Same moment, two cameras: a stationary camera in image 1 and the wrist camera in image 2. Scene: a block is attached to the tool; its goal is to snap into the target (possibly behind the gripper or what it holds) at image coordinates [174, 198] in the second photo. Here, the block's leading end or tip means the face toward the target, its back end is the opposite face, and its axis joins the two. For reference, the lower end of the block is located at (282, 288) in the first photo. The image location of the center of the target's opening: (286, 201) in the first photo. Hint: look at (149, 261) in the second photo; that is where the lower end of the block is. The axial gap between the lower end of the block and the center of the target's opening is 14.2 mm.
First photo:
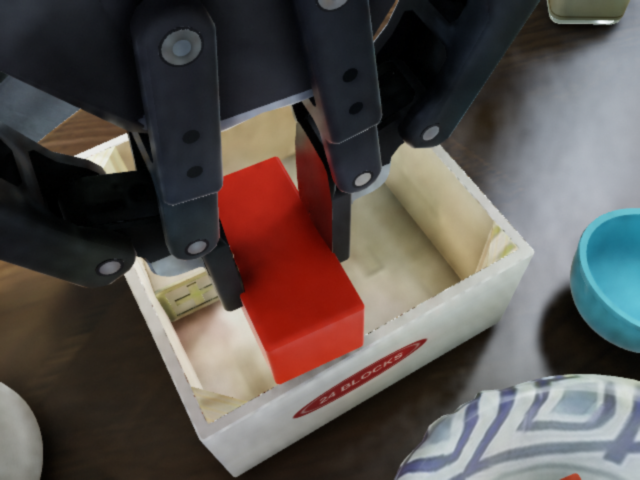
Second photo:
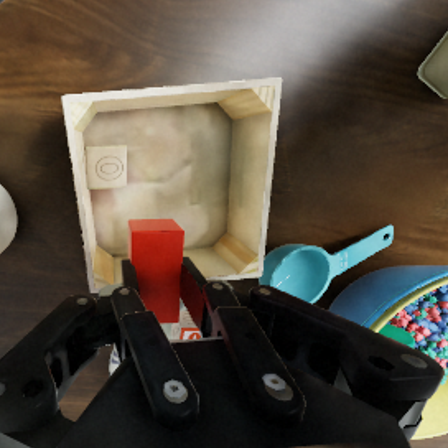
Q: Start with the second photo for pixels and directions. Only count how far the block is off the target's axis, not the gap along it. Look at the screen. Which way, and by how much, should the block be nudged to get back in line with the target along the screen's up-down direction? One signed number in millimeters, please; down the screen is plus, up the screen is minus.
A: -40 mm

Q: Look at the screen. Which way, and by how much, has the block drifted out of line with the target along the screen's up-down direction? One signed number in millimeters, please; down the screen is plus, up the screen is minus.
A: +40 mm

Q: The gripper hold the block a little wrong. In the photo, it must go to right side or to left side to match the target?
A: Right side

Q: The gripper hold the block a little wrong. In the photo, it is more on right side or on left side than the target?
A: Left side

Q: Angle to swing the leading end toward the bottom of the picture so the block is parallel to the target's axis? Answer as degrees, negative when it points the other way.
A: -1

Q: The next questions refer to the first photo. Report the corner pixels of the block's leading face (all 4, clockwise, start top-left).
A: (208, 236), (285, 204), (364, 346), (277, 387)

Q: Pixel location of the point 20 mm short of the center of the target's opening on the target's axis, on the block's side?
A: (281, 169)

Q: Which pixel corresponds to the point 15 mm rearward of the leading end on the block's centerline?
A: (277, 265)

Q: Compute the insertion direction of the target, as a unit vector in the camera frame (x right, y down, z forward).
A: [0.05, 0.51, 0.86]

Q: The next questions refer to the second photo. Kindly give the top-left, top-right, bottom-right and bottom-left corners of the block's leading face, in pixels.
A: (127, 219), (173, 217), (169, 299), (128, 302)

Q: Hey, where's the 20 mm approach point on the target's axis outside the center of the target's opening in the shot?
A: (182, 204)

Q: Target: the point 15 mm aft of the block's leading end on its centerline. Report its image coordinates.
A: (153, 271)

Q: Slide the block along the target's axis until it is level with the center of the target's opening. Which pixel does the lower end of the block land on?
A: (146, 254)

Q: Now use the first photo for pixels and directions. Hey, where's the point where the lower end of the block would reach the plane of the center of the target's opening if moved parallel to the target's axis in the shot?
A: (286, 306)

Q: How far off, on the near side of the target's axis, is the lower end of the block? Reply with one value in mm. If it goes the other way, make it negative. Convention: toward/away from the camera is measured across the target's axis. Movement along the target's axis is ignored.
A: 43
